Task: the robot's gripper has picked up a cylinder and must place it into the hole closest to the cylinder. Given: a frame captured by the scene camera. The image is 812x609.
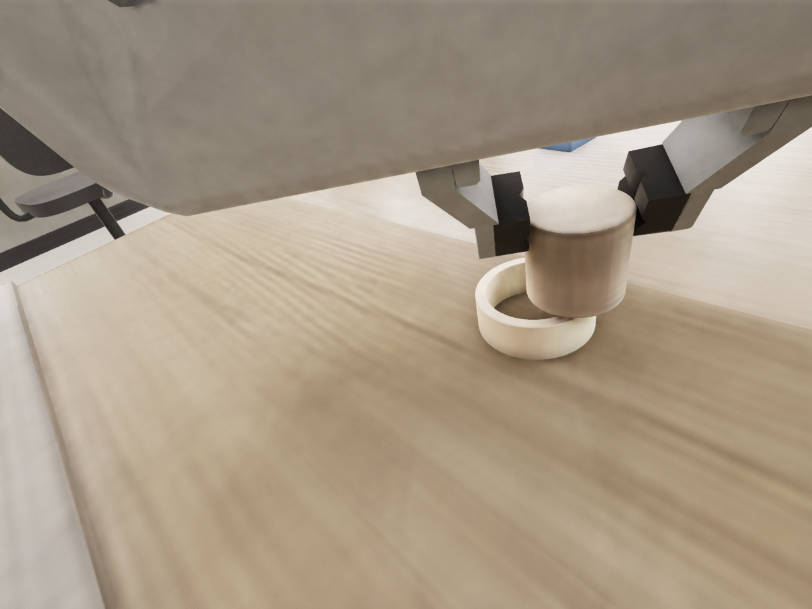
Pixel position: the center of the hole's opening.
[533, 288]
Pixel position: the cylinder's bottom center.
[573, 289]
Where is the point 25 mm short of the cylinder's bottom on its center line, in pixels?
[576, 219]
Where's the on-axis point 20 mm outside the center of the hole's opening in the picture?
[532, 237]
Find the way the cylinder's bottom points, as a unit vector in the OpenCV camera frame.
[0.21, 0.77, 0.60]
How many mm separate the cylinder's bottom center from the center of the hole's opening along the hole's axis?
3.0 mm
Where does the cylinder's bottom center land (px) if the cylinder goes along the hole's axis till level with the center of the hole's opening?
[573, 296]
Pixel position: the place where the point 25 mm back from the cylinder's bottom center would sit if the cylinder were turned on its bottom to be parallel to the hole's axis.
[577, 219]
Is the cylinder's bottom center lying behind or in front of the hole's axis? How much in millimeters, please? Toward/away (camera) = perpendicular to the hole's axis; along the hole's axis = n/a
In front, 4.7 mm
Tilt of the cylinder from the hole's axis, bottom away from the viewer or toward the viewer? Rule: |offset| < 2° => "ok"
ok
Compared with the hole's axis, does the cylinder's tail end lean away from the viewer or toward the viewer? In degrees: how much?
Toward, 0.5°
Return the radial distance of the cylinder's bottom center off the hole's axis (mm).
13.4 mm
